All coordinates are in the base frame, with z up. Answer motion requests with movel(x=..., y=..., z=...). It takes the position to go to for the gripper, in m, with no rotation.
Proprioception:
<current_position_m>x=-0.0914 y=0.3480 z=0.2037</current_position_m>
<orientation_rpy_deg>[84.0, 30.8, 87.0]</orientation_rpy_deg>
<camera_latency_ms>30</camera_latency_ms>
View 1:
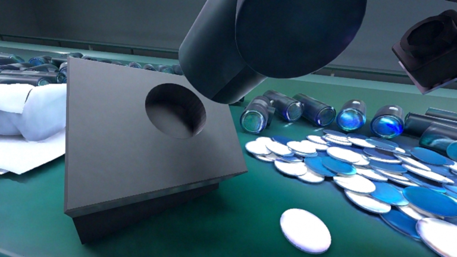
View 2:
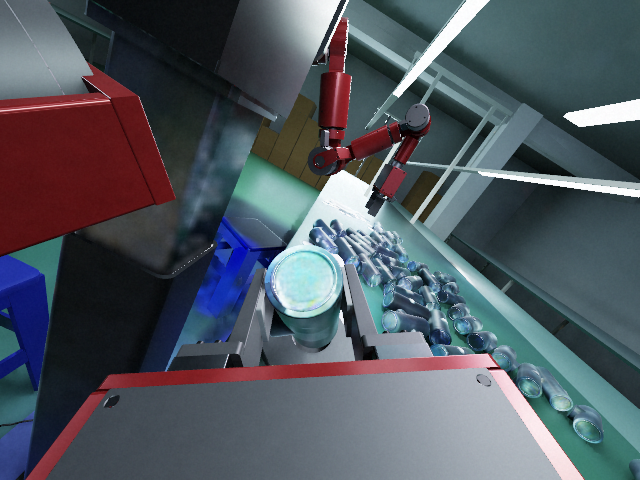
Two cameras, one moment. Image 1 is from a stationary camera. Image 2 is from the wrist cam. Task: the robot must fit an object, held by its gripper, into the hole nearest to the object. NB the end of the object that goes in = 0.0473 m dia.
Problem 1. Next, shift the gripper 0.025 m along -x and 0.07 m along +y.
movel(x=-0.1164, y=0.4180, z=0.2037)
